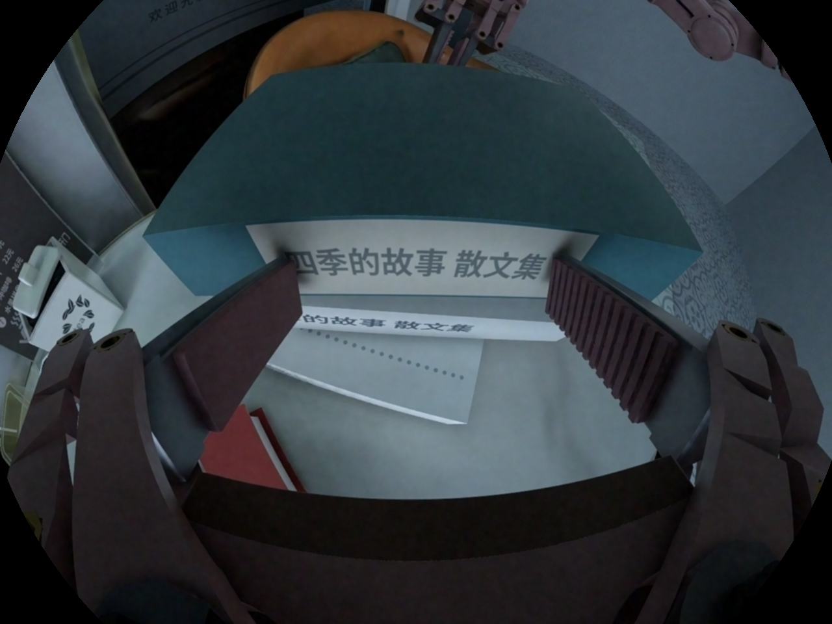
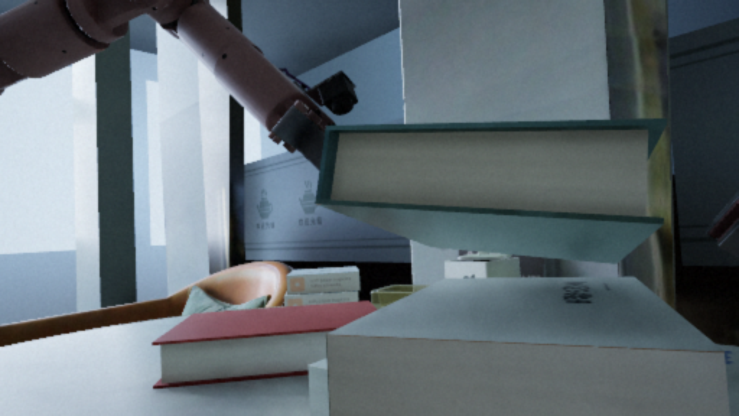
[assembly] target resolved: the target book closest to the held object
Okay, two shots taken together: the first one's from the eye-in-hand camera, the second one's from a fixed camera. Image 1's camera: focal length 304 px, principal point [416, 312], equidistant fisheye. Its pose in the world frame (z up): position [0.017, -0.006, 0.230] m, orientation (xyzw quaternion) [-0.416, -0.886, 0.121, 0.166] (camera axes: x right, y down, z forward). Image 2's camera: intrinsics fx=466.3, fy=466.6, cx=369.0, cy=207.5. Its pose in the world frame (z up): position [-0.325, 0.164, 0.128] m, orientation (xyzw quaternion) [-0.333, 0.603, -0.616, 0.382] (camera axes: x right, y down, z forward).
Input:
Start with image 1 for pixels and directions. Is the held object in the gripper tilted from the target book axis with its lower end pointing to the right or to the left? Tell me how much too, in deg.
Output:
Right, 10°
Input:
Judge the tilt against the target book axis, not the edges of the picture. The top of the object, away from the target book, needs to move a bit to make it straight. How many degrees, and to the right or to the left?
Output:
10° to the right
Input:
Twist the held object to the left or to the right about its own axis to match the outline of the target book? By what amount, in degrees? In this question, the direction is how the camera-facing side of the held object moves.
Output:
Right, 1°
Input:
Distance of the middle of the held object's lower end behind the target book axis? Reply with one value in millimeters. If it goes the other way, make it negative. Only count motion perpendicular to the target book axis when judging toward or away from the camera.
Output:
-12
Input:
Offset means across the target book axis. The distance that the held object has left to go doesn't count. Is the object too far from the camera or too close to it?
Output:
Too close to the camera, by 12 mm.
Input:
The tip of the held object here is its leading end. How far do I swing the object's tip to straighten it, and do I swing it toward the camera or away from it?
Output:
5°, away from the camera
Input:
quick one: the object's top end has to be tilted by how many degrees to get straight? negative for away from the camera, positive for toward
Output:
+5°
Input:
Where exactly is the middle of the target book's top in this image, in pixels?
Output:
[419, 202]
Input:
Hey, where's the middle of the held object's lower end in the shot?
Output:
[430, 175]
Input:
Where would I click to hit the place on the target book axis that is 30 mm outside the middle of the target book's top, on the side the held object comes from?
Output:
[430, 170]
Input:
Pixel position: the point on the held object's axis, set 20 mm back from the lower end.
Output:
[433, 144]
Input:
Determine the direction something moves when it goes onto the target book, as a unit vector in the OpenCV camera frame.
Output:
[-0.19, 0.35, 0.92]
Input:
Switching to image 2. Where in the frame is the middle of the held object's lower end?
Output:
[498, 240]
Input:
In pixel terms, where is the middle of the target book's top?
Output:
[520, 297]
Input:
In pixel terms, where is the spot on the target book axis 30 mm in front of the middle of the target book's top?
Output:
[517, 250]
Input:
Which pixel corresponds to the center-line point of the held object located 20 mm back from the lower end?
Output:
[500, 210]
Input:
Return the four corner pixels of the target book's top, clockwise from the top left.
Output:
[324, 334], [445, 278], [634, 276], [726, 351]
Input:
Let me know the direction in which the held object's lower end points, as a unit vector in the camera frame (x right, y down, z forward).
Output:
[-0.12, 0.98, -0.14]
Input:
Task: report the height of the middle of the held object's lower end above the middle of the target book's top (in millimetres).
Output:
37 mm
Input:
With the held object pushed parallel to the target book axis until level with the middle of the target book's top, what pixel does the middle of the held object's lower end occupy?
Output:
[501, 297]
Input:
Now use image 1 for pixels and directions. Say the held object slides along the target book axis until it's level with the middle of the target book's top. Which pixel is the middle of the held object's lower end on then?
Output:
[417, 216]
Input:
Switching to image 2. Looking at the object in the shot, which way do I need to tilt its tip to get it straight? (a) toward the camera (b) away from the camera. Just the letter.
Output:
b
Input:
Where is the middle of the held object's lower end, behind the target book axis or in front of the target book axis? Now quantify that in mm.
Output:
Behind, 3 mm
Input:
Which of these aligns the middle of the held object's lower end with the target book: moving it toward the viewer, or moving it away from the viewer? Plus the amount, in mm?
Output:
Toward, 3 mm
